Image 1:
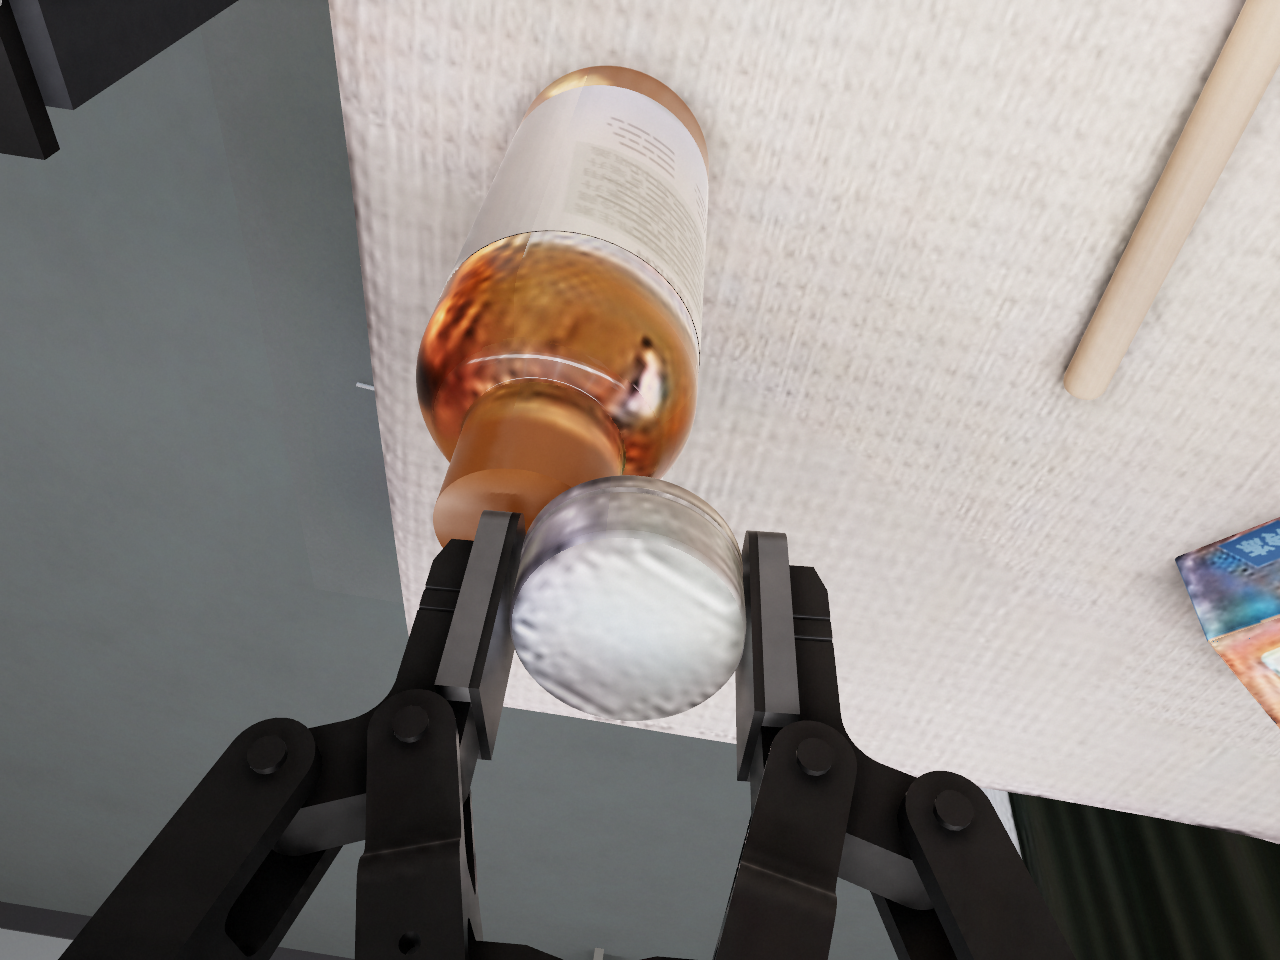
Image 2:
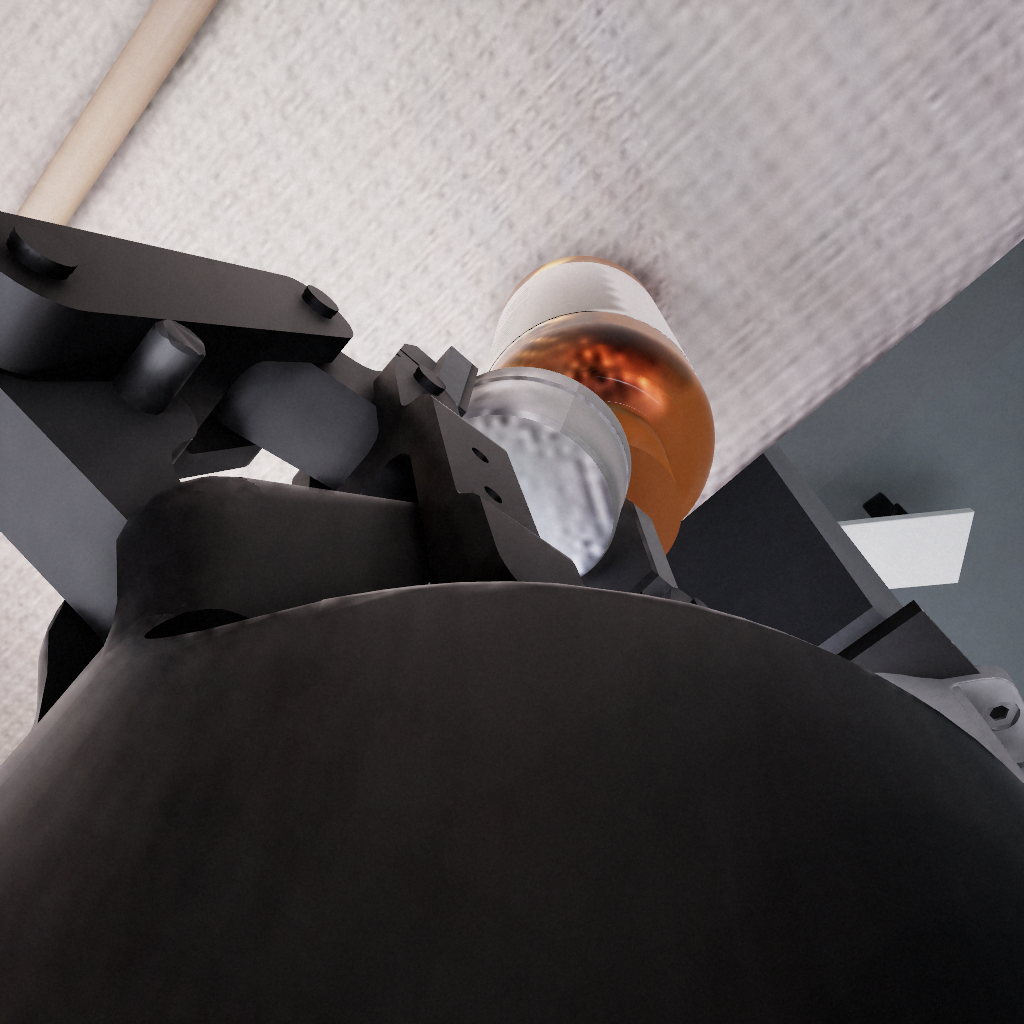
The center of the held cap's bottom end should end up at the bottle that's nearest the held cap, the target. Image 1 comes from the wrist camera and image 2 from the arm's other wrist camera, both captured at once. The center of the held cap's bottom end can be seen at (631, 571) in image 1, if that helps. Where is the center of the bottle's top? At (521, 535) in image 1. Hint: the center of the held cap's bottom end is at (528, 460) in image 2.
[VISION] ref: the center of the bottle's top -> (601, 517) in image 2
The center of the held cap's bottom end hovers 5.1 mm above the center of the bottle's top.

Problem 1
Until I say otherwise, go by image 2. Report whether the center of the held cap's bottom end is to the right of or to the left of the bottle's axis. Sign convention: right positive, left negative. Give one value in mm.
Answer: -13.4
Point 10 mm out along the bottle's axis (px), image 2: (605, 538)
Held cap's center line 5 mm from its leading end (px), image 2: (524, 473)
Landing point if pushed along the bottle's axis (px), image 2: (528, 451)
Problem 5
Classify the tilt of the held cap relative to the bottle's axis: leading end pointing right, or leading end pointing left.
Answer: Right
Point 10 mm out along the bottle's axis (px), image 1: (510, 575)
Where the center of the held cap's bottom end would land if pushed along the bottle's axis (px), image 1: (634, 550)
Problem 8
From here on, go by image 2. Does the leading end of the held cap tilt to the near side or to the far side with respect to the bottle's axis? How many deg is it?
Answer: Near side, 7°
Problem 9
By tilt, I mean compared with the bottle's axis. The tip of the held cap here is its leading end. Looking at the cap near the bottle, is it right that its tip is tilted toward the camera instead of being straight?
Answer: Yes
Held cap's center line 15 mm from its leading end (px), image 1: (625, 622)
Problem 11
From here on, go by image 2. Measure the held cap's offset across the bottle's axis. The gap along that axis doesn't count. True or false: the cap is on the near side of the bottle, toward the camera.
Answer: True
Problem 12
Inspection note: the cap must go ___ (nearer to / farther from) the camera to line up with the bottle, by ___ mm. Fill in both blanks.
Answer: Farther from, 16.7 mm
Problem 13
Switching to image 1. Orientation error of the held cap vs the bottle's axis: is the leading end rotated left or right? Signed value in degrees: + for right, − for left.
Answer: 0
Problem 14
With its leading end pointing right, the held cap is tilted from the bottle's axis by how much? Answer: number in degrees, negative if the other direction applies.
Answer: 0
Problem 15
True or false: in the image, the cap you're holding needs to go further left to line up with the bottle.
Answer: True
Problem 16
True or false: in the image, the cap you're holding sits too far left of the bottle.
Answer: False
